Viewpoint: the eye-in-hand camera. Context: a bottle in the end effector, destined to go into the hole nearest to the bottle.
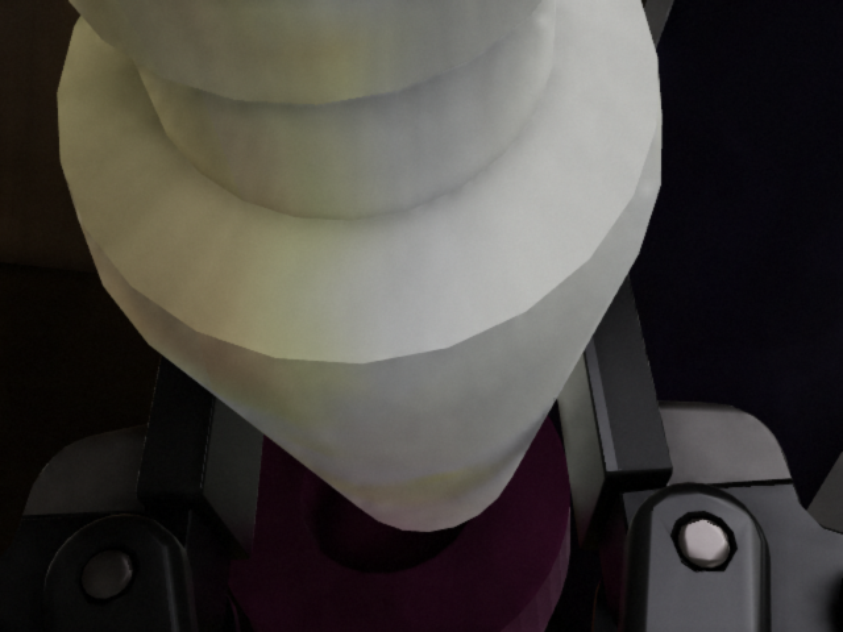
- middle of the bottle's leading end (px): (425, 433)
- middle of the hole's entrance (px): (388, 485)
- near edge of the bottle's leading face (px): (458, 528)
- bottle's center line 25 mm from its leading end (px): (421, 411)
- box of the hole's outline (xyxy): [299, 408, 479, 573]
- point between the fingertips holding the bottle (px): (403, 245)
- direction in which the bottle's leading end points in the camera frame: [0.03, 0.31, 0.95]
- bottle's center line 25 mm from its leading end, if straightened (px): (406, 368)
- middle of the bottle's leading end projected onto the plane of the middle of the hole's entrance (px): (437, 479)
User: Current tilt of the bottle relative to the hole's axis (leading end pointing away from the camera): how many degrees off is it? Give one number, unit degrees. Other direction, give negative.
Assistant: 21.5
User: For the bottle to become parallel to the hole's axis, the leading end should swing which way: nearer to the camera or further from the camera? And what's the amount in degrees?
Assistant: 21.5° nearer
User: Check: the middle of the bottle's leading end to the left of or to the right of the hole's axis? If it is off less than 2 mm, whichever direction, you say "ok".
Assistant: right
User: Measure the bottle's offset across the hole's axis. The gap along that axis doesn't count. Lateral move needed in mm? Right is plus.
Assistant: -11.5 mm
